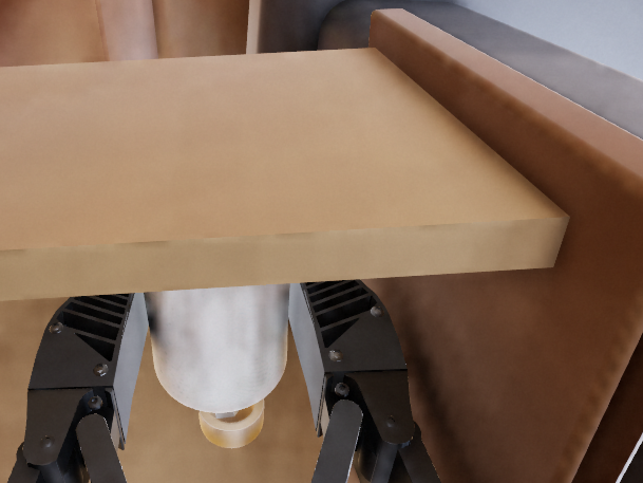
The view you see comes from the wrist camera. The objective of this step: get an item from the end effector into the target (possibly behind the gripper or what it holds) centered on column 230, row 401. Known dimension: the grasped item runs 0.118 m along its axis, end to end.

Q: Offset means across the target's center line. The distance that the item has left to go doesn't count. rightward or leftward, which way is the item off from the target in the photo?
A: leftward
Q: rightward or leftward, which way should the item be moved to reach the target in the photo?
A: rightward
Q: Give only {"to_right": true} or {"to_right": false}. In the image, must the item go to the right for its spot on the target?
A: {"to_right": true}
